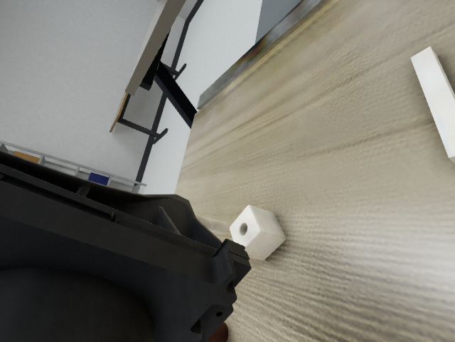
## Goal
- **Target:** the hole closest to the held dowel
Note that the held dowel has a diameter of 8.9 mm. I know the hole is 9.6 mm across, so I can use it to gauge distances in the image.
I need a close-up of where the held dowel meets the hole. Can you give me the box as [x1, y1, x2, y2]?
[180, 190, 280, 290]
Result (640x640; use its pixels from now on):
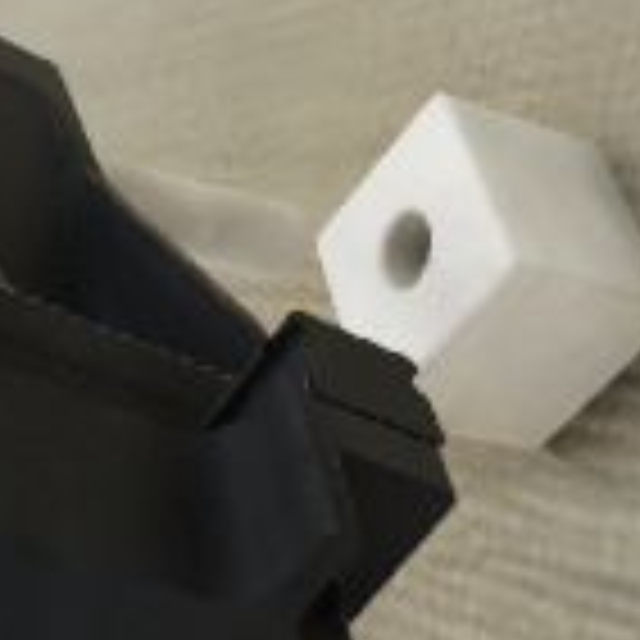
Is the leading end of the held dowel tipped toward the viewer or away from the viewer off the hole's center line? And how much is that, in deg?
Away, 11°
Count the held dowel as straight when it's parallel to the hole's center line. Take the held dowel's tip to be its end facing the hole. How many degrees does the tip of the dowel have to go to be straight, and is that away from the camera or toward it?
11°, toward the camera
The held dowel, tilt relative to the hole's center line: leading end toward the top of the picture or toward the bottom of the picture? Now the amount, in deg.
Up, 1°
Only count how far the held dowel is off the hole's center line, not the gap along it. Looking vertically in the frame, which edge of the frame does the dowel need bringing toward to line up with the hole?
The top edge
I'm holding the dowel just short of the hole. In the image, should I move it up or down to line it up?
up
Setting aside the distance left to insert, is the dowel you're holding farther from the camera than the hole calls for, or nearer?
Farther
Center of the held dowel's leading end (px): (283, 242)
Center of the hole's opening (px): (402, 248)
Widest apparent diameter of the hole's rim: 85 px
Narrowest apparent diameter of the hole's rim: 49 px
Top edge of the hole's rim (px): (411, 207)
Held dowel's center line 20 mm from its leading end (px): (157, 213)
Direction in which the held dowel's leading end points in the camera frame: [0.70, 0.32, 0.64]
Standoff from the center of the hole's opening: 16 mm
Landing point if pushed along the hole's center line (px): (385, 268)
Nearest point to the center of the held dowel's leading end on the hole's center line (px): (301, 222)
